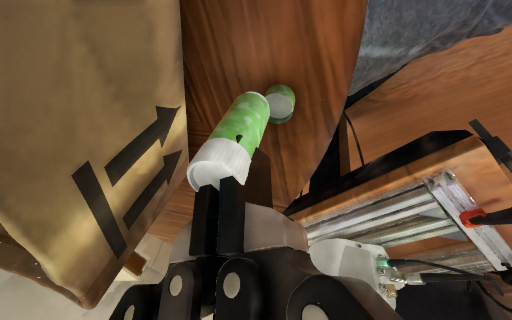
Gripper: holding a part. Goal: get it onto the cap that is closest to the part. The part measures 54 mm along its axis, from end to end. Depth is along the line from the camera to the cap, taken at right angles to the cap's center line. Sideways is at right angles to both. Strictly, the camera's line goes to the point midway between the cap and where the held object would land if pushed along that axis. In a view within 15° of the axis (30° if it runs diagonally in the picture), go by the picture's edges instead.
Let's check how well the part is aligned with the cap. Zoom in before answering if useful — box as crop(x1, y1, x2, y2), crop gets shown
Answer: crop(170, 40, 380, 250)
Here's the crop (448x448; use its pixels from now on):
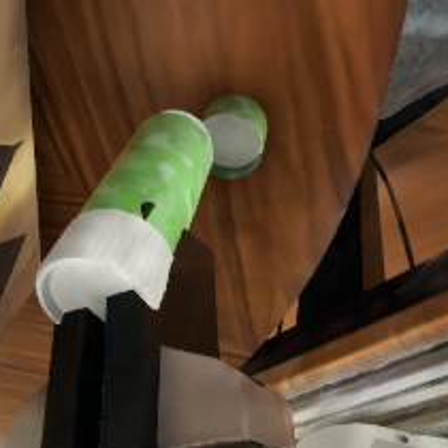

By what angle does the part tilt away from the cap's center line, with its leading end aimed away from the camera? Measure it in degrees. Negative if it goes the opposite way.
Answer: 0

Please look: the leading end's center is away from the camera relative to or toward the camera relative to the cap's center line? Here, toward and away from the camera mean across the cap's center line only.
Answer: toward

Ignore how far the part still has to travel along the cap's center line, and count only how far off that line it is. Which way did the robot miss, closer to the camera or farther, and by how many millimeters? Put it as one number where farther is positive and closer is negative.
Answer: -3.2 mm

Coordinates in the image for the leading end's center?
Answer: (177, 142)

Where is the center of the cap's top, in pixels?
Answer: (229, 139)

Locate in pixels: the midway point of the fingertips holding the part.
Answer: (147, 245)

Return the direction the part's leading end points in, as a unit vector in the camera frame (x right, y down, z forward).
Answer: [0.22, -0.62, 0.75]

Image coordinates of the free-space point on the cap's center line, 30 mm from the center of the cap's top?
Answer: (207, 199)

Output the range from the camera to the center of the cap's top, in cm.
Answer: 13.2 cm

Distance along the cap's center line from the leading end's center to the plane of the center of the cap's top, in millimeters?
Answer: 18.3 mm

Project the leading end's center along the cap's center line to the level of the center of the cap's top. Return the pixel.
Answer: (194, 110)
